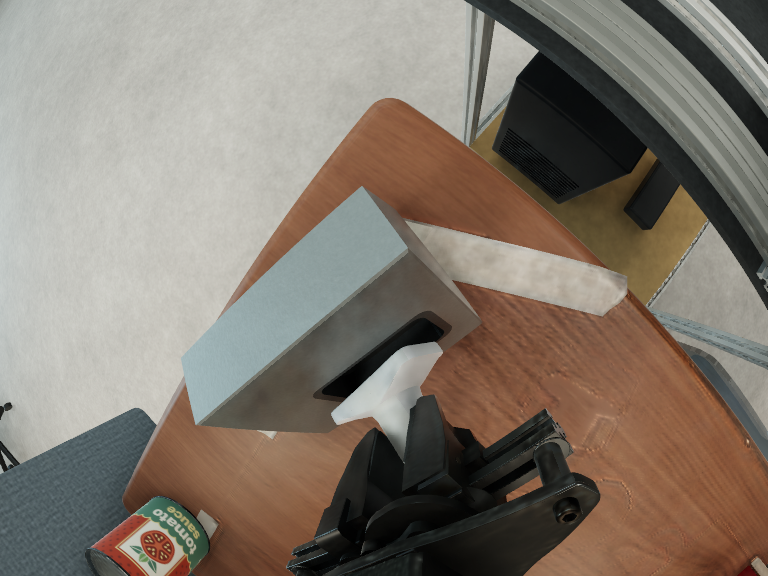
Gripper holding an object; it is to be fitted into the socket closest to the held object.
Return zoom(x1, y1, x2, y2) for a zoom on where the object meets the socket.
zoom(250, 240, 480, 470)
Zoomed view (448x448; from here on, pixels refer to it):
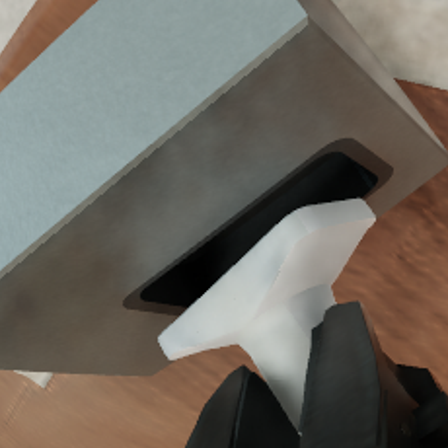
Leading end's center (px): (257, 271)
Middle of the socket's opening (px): (261, 239)
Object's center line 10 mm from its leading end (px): (283, 313)
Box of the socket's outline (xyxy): [130, 145, 384, 310]
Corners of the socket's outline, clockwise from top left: (130, 298), (332, 145), (384, 180), (206, 310)
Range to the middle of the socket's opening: 15.2 cm
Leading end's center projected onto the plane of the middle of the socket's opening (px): (244, 249)
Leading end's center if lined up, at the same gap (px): (274, 261)
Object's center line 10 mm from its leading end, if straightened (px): (279, 313)
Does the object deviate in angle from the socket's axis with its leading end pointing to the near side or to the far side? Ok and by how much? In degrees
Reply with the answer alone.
6 degrees to the near side
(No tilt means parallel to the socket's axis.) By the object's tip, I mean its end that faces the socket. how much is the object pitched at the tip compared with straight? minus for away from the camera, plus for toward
+6°
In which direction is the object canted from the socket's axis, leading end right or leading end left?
Left
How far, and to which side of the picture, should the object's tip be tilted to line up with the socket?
3° to the right
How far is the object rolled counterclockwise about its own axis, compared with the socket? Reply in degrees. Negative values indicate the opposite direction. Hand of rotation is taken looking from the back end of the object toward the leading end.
17
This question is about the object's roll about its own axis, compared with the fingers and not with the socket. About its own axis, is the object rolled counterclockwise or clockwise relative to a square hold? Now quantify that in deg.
12 degrees counterclockwise
